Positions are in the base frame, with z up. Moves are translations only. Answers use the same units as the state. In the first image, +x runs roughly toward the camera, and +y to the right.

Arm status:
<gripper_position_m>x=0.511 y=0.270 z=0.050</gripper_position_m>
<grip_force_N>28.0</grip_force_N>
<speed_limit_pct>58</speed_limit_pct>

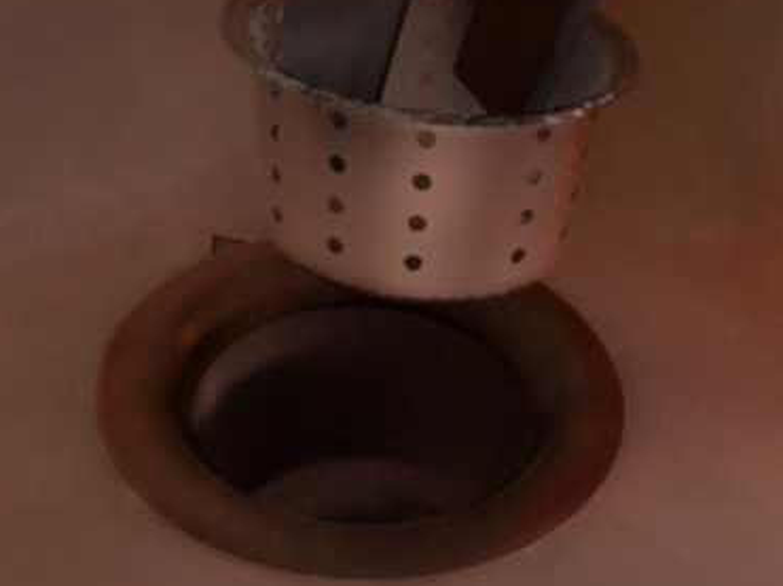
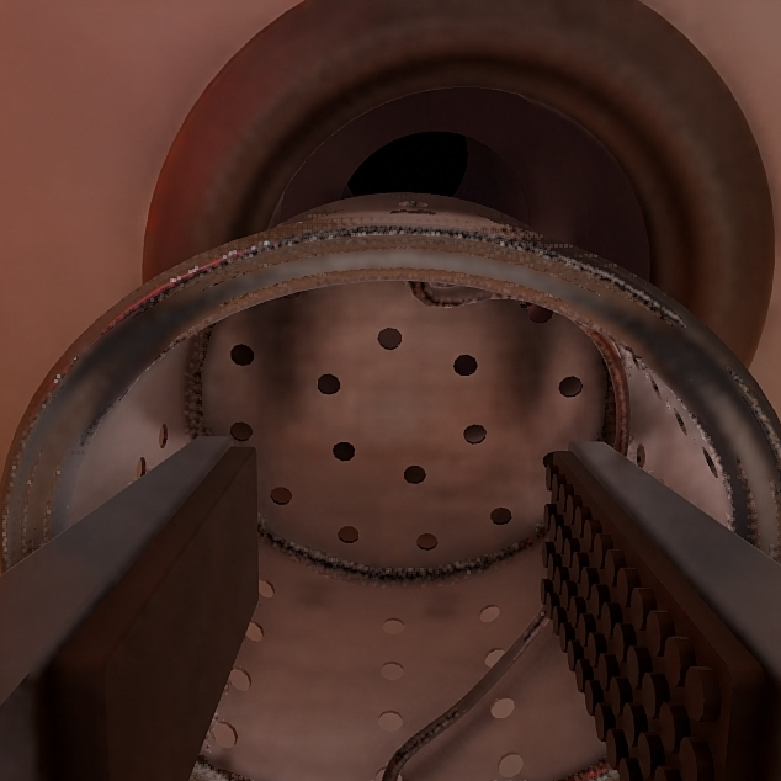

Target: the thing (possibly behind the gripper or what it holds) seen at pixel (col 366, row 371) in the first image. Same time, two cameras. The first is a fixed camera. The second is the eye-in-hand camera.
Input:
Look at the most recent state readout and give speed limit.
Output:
58%
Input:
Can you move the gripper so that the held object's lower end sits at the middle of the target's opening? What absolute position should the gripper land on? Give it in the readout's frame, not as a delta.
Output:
x=0.521 y=0.262 z=0.019
